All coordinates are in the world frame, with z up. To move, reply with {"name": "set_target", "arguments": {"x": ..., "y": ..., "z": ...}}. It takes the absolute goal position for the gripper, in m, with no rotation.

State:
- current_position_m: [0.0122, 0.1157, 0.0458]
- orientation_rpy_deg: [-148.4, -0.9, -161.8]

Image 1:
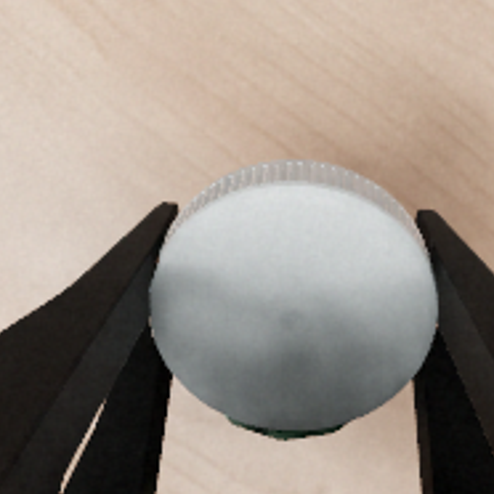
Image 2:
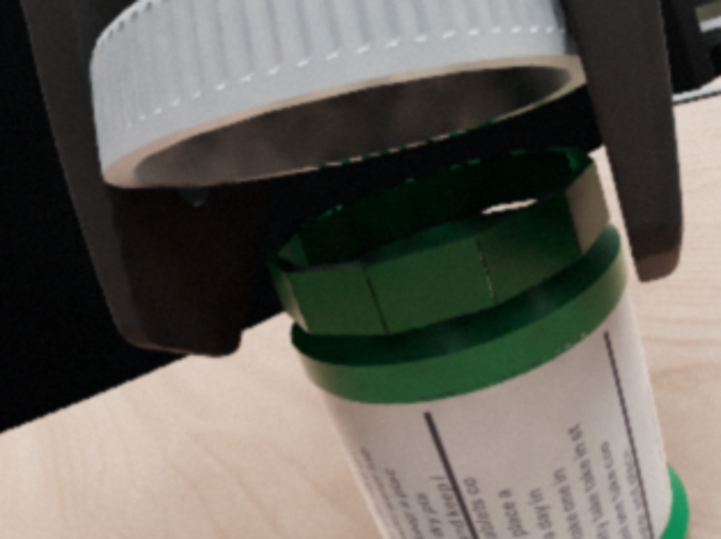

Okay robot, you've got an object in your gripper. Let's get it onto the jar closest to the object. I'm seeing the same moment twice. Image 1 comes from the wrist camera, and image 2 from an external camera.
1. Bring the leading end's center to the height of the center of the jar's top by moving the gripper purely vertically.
{"name": "set_target", "arguments": {"x": 0.0122, "y": 0.1157, "z": 0.0361}}
